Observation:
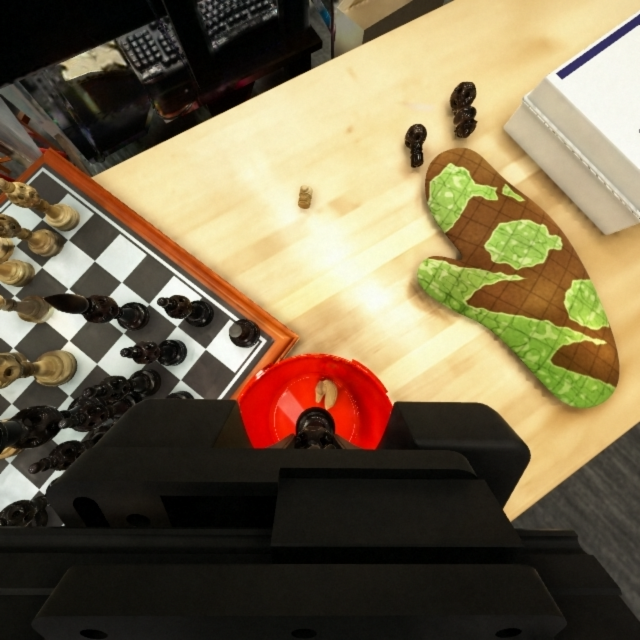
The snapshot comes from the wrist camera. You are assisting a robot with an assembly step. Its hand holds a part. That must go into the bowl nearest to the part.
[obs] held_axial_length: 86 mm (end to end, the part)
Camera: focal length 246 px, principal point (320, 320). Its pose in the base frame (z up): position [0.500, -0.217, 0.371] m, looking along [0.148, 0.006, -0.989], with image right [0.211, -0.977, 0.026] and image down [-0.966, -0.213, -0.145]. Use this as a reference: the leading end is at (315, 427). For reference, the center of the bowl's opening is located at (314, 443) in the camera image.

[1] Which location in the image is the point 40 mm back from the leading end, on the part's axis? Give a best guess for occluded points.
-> (316, 445)
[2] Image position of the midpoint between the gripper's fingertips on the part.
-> (312, 439)
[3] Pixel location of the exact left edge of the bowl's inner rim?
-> (226, 446)
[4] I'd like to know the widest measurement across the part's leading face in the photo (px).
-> 42 px
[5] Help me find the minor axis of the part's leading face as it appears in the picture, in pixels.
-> 40 px
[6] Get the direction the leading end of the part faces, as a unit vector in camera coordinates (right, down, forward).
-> [-0.03, 0.16, 0.99]
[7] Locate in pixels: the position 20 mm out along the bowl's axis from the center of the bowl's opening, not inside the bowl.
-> (314, 453)
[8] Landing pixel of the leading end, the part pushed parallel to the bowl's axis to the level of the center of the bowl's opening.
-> (315, 426)
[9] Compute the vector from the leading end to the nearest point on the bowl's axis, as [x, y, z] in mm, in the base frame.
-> [-12.4, -2.1, 0.0]
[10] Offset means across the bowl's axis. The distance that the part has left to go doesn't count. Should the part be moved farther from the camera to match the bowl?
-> Yes
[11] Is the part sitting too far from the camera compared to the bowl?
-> No
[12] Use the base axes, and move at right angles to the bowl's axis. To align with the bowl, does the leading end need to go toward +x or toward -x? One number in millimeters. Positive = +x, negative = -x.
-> -12.4
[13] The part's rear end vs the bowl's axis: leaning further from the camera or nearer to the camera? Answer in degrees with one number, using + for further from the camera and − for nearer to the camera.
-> -1
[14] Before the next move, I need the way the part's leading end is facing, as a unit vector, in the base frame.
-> [-0.01, 0.00, -1.00]
